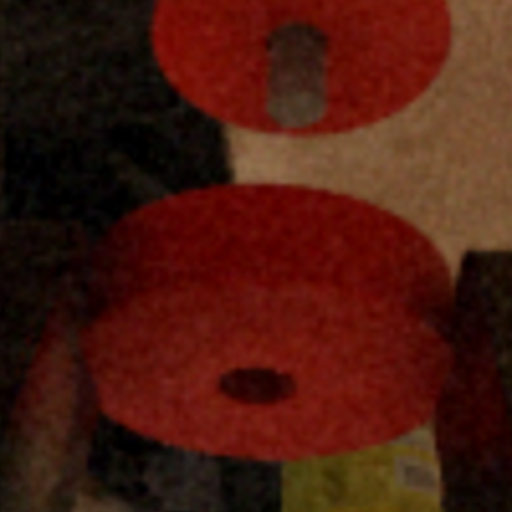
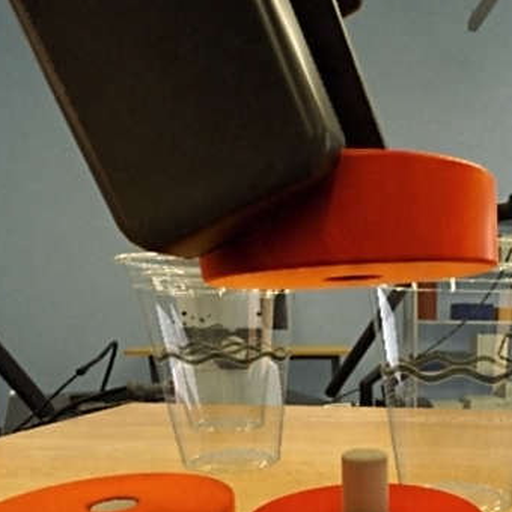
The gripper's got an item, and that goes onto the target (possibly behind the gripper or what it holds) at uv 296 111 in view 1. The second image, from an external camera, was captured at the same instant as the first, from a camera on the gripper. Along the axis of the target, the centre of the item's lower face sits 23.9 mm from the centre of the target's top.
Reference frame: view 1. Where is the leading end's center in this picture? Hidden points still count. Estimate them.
(267, 296)
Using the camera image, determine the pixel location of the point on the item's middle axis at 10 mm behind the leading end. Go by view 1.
(264, 386)
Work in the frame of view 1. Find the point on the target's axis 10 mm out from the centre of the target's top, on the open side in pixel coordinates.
(295, 183)
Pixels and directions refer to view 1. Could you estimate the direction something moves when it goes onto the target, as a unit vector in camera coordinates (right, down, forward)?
[0.01, -0.81, 0.59]
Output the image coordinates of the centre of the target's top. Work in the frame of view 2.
(364, 452)
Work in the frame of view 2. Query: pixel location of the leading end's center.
(355, 278)
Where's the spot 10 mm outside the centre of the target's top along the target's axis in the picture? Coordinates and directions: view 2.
(363, 383)
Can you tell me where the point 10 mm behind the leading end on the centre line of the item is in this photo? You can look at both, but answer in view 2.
(347, 194)
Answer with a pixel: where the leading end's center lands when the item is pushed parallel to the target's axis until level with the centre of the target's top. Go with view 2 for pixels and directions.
(359, 457)
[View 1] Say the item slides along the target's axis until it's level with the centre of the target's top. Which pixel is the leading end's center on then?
(272, 110)
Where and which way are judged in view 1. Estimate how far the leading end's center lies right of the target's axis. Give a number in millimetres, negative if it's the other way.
-2.7
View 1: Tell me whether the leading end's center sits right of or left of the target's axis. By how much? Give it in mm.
left, 2.7 mm
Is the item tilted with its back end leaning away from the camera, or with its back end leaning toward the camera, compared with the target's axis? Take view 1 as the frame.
toward
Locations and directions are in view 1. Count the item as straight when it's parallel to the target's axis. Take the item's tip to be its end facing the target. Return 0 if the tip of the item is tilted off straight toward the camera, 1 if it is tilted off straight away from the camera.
1
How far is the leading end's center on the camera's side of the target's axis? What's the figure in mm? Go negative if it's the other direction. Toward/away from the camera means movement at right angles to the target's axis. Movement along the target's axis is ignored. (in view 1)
0.0
